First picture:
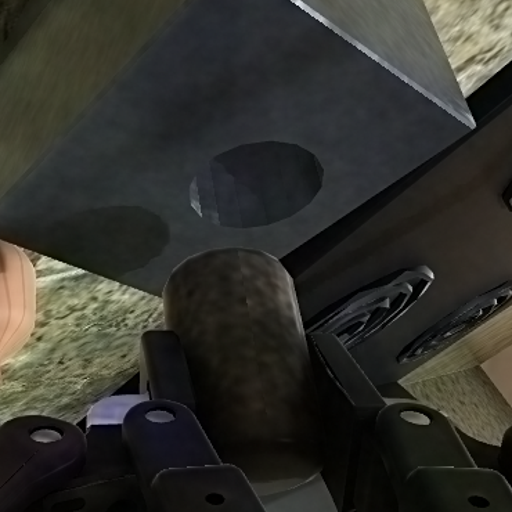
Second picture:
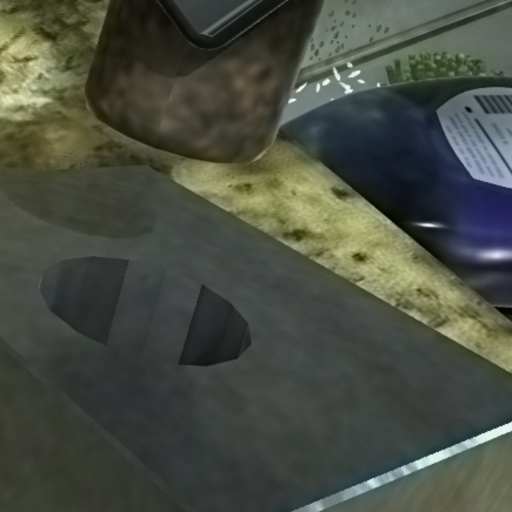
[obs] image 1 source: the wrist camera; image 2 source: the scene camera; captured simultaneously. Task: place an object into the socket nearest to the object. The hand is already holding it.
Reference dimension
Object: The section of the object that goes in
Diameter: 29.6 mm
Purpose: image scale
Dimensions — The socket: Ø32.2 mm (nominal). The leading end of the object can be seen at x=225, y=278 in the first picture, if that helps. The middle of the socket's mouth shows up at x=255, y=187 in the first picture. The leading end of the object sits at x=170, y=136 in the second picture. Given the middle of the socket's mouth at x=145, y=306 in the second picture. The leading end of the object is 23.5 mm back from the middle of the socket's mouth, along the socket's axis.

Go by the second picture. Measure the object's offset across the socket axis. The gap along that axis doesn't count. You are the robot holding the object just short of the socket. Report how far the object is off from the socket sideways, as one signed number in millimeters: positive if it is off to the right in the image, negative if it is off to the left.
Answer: -3 mm
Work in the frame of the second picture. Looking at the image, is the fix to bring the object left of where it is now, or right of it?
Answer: The fix is to bring it right.
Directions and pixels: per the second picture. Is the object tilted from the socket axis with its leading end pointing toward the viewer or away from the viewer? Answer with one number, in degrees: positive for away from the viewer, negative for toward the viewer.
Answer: -1
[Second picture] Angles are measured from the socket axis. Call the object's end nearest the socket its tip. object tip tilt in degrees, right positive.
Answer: -2
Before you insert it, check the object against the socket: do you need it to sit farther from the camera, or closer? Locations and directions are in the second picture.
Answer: Closer
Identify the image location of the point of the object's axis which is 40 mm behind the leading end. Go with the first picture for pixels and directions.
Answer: x=247, y=439
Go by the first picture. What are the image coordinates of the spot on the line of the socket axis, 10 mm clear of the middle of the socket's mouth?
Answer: x=262, y=220
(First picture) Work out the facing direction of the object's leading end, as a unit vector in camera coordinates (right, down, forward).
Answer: [-0.04, -0.82, 0.57]
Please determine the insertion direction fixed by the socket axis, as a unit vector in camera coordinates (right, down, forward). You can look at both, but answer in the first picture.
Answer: [-0.07, -0.84, 0.54]
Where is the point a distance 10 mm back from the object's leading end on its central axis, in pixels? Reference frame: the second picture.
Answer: x=190, y=74
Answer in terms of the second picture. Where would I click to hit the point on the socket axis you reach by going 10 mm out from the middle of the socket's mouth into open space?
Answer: x=162, y=245
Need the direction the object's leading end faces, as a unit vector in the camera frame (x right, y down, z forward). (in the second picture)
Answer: [-0.26, 0.93, 0.27]
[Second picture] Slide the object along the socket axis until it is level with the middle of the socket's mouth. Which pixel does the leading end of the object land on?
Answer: x=133, y=273
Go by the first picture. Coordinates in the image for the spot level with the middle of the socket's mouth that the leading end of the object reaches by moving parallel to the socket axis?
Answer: x=212, y=199
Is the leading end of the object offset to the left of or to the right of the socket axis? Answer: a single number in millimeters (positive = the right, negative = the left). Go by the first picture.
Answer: -11
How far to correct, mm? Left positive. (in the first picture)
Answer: -11 mm
